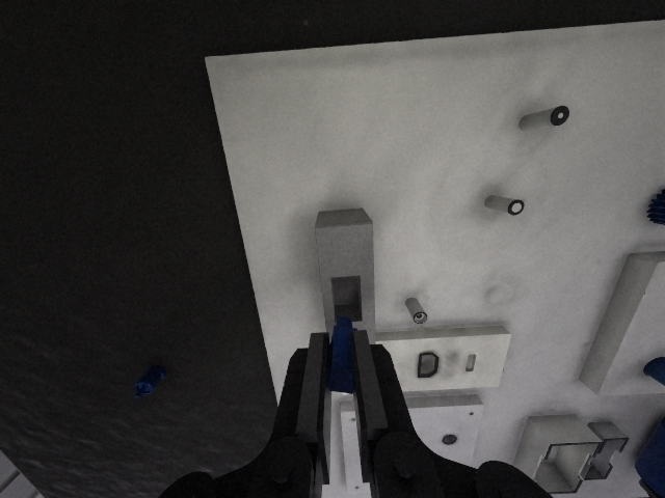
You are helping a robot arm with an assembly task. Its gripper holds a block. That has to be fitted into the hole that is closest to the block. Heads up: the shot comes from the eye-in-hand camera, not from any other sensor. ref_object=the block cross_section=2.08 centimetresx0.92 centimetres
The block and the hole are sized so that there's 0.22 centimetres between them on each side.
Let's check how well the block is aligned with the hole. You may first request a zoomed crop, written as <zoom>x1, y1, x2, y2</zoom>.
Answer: <zoom>260, 260, 430, 430</zoom>
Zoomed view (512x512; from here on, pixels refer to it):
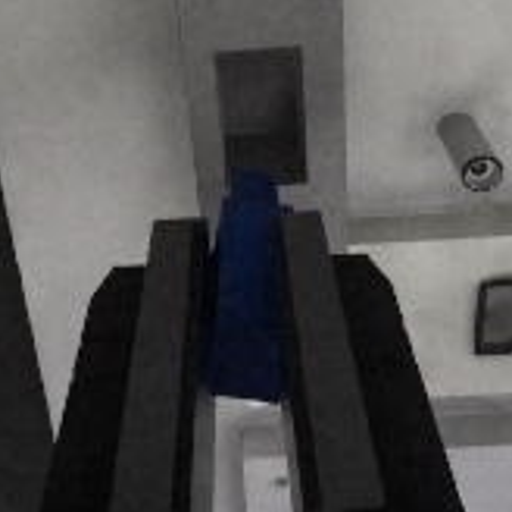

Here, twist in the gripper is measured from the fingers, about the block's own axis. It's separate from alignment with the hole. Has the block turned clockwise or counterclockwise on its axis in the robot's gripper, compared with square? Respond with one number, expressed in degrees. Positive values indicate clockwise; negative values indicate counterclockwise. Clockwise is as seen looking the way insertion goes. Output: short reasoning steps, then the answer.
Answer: Across its leading end, its midline runs from (221, 222) to (265, 228)
Square in the fingers, that would run from (221, 226) to (265, 223)
So it's rolled about 12° clockwise
Answer: 12

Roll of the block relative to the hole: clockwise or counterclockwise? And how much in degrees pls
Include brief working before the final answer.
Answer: Across its leading end, its midline runs from (221, 222) to (265, 228)
Matched to the hole, that would run from (221, 226) to (265, 223)
So it's rolled about 13° clockwise
Answer: clockwise, 13°

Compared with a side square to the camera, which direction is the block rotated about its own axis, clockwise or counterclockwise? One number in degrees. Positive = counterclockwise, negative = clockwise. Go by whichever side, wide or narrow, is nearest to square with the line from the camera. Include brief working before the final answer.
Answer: Across its leading end, its midline runs from (221, 222) to (265, 228)
Square to the camera, that would run from (221, 225) to (265, 224)
So it's rolled about 11° clockwise
Answer: -11

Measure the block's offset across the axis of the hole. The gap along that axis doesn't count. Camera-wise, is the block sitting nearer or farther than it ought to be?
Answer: farther

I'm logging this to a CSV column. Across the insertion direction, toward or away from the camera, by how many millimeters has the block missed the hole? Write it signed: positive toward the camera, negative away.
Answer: -9.4

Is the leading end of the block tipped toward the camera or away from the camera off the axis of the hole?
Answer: away

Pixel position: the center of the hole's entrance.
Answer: (262, 120)

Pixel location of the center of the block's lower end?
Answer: (243, 225)

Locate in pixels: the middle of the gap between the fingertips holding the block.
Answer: (243, 312)

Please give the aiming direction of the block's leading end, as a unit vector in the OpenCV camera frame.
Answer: [0.01, -0.24, 0.97]

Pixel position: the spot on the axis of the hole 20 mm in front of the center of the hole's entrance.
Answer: (271, 205)

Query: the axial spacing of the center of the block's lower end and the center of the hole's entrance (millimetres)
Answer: 12.4 mm

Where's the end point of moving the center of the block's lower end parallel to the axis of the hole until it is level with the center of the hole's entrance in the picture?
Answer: (240, 172)

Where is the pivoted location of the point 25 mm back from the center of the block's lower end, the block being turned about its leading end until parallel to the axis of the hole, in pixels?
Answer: (251, 380)

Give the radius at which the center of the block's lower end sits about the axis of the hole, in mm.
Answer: 10.3 mm
